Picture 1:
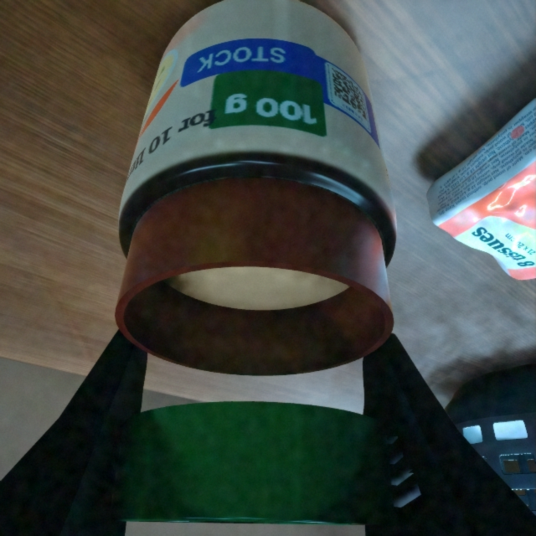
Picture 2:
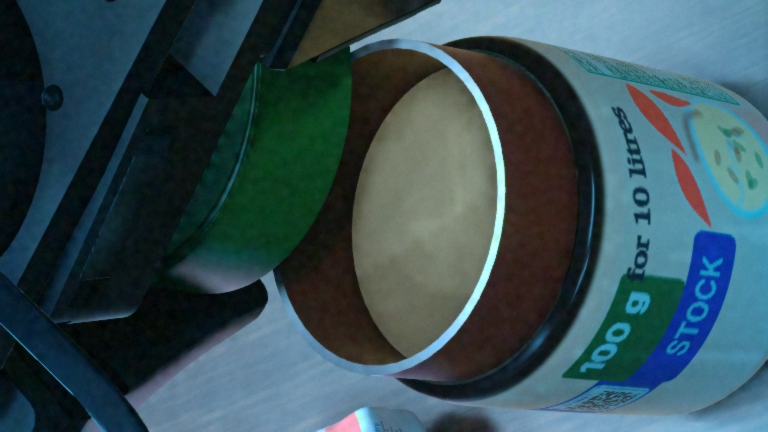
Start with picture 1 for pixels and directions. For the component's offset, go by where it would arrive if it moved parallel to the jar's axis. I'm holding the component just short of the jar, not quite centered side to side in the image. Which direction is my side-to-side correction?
Leftward.
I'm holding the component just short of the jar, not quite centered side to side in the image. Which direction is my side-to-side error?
Rightward.
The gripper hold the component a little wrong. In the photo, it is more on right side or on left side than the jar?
Right side
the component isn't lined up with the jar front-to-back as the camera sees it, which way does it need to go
forward, toward the camera
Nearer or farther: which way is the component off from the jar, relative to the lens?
Farther
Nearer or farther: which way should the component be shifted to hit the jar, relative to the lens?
Nearer
